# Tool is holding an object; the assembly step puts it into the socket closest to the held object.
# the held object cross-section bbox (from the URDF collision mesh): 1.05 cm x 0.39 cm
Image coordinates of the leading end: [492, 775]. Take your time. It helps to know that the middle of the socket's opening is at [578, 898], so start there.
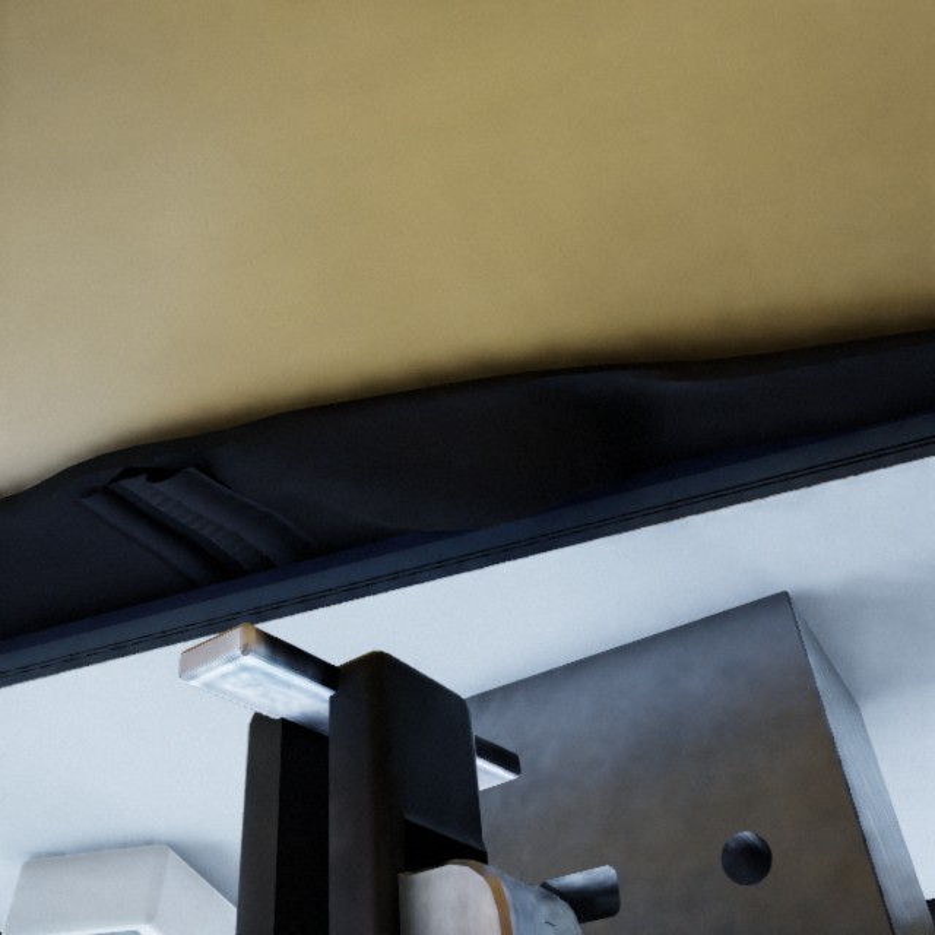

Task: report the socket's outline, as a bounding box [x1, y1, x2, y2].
[537, 863, 622, 932]
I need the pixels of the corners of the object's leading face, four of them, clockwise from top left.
[462, 772], [520, 752], [524, 777], [465, 797]
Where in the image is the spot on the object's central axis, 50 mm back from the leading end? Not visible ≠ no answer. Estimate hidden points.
[265, 675]
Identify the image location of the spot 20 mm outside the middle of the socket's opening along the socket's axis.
[519, 860]
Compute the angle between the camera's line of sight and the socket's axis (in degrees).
31 degrees
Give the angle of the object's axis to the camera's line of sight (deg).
35 degrees
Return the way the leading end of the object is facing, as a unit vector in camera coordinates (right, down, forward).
[0.54, 0.46, 0.70]
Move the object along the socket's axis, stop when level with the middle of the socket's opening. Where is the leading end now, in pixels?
[581, 839]
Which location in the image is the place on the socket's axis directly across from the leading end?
[486, 838]
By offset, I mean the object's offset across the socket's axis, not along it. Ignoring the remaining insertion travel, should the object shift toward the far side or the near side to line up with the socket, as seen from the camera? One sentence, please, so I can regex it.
It should shift toward the near side.
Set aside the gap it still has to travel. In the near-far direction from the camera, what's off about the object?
It's too far from the camera.
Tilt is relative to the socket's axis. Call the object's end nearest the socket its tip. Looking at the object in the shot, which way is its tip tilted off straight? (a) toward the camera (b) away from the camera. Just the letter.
b
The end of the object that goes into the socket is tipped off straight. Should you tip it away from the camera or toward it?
toward
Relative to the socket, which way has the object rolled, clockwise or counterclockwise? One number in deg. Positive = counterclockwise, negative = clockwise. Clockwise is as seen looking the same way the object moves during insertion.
+1
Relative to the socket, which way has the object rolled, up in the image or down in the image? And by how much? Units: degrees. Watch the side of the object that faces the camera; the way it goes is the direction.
Up, 1 degree
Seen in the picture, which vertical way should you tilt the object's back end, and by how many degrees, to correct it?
Up, 7°
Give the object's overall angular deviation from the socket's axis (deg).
8 degrees
